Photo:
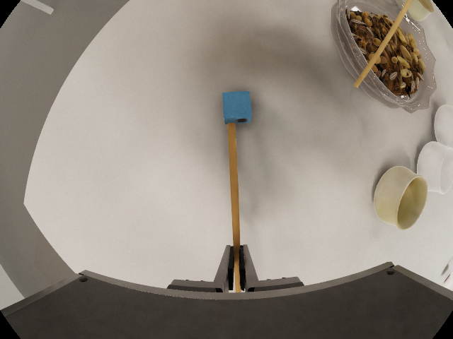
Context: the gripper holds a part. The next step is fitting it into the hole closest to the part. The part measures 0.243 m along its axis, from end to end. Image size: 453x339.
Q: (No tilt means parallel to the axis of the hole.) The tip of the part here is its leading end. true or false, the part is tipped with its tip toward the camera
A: true
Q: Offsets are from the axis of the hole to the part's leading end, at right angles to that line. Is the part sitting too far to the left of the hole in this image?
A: Yes
